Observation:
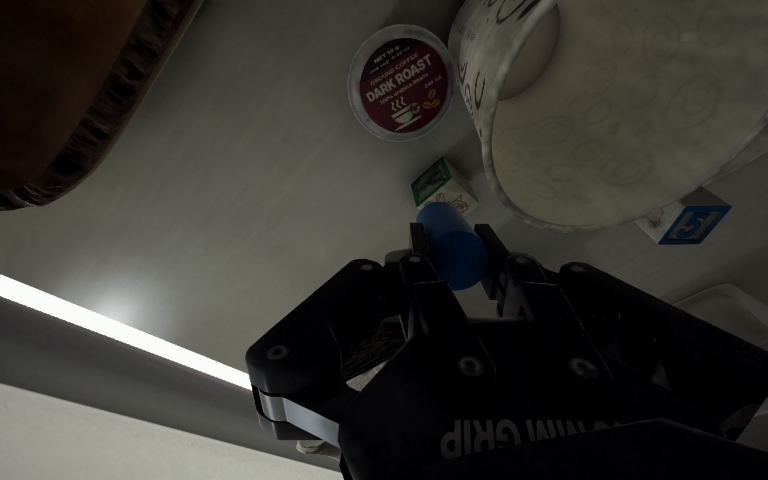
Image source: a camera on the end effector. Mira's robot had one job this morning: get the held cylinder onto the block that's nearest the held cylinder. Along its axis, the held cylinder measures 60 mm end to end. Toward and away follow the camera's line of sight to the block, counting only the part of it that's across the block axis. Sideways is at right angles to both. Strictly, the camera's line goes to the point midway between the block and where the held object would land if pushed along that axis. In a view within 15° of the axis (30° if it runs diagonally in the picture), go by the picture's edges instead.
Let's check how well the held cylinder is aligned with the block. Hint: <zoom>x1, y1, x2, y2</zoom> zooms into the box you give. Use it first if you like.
<zoom>330, 150, 550, 370</zoom>
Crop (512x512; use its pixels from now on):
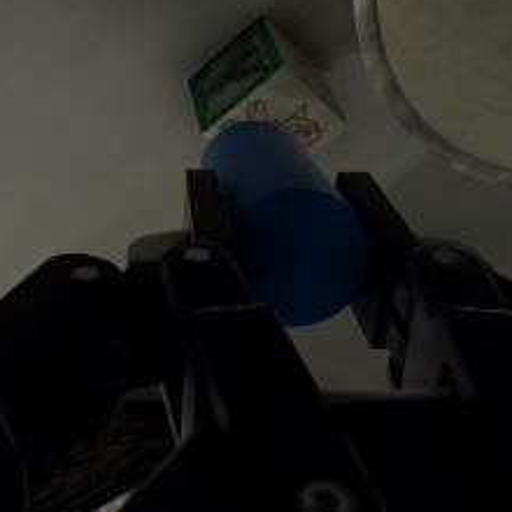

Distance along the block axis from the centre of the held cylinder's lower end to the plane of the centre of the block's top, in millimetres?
14.6 mm

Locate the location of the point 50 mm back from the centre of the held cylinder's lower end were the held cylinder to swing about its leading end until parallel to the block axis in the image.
(298, 312)

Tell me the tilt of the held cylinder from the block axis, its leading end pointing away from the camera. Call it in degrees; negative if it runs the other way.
21

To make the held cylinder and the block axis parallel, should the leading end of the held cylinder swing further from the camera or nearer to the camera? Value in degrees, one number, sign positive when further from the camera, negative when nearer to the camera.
-21

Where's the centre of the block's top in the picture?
(276, 130)

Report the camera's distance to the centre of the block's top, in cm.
21.9 cm

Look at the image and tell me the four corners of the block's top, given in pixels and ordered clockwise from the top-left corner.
(200, 134), (285, 62), (351, 126), (269, 190)

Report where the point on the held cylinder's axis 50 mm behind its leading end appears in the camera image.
(286, 241)

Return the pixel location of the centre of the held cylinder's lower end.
(252, 173)

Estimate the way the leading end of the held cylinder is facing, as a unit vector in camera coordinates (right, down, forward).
[0.02, -0.32, 0.95]

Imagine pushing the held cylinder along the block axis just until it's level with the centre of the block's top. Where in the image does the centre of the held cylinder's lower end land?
(242, 141)

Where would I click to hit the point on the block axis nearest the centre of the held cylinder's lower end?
(288, 161)
